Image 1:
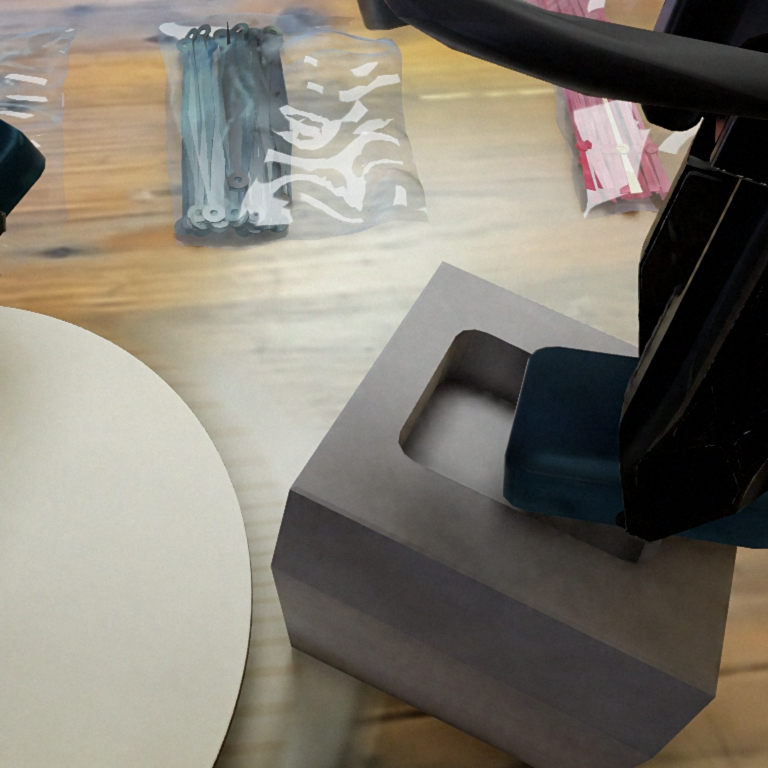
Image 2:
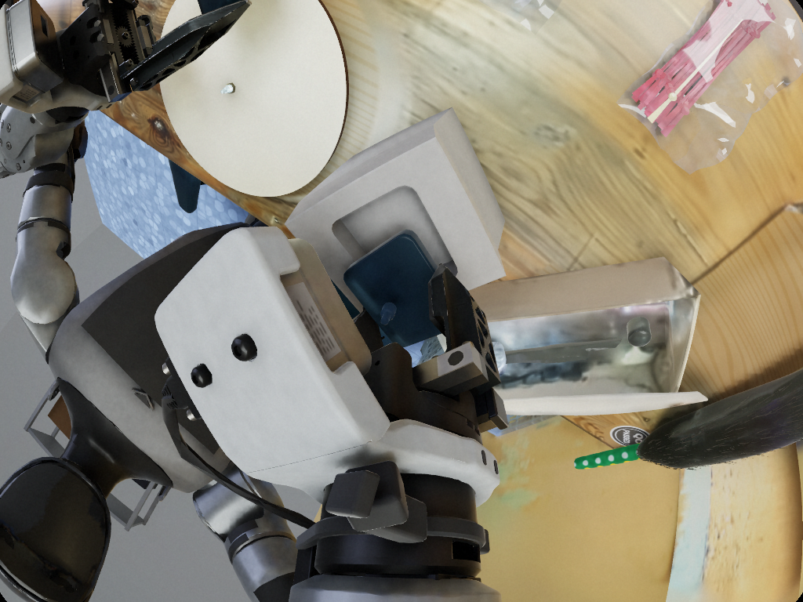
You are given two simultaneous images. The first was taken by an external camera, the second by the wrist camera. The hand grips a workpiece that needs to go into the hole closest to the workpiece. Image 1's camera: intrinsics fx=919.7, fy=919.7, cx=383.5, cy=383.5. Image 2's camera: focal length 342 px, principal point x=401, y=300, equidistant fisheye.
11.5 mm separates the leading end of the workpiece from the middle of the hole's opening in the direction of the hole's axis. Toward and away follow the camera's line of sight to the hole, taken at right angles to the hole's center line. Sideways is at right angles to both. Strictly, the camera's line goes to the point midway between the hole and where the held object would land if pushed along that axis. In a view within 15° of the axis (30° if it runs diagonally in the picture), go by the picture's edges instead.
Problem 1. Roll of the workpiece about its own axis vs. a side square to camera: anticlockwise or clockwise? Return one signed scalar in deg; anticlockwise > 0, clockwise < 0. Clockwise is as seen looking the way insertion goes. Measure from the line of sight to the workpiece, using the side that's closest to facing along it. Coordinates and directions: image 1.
5
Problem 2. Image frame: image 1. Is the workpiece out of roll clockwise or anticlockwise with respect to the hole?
Anticlockwise
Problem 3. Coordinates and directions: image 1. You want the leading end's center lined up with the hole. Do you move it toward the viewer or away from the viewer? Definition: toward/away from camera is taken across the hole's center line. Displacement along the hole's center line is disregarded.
Away
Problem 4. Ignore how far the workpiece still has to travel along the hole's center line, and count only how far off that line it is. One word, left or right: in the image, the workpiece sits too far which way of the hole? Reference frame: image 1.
right
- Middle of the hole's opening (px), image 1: x=555, y=438
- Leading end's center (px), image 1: x=651, y=457
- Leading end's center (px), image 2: x=407, y=290
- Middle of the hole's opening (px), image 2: x=398, y=250
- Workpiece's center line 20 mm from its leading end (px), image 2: x=401, y=306
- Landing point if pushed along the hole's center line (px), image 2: x=407, y=278
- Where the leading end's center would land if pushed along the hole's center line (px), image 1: x=630, y=489
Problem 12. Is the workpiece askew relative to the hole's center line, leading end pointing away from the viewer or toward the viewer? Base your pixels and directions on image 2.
Away
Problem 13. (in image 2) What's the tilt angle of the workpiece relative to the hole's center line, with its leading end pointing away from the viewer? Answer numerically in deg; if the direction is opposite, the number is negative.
15
